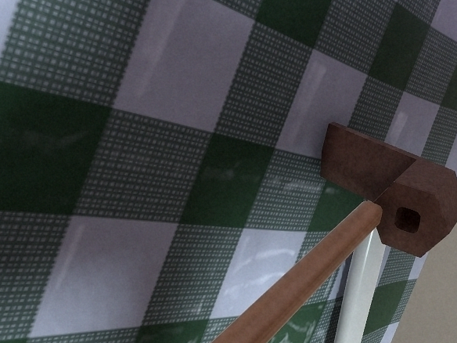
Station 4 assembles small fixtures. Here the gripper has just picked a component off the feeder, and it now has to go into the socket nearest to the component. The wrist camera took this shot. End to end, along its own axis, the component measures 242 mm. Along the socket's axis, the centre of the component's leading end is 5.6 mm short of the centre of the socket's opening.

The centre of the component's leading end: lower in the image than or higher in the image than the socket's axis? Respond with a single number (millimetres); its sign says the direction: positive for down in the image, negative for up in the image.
-2.8
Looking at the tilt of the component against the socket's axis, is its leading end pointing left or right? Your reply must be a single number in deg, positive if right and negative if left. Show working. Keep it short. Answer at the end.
Leading end at [372, 211]
50 mm back along its center line: [281, 301]
If it were straight, that would be at [280, 301]
The difference has a component of 0.5 px right
At about 4.63 px/mm, that's 0.5 / 4.63 = 0.1 mm
Its rear end leans asin(0.1 / 50) = 0° that way
So: 0
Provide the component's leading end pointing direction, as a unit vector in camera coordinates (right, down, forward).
[0.52, -0.26, 0.81]
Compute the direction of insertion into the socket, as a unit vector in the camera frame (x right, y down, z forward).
[0.52, -0.26, 0.81]
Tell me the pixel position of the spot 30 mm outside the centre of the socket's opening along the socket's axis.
[365, 268]
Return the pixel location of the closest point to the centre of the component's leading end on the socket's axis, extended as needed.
[400, 227]
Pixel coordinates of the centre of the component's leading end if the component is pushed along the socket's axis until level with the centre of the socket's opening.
[379, 204]
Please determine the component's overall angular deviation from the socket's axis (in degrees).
0
